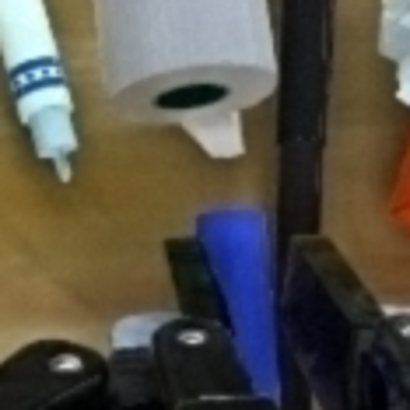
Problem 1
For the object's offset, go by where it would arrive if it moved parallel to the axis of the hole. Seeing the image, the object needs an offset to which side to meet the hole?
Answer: The left
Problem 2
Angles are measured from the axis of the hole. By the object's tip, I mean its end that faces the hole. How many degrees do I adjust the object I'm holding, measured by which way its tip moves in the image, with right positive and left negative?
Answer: -3.3°
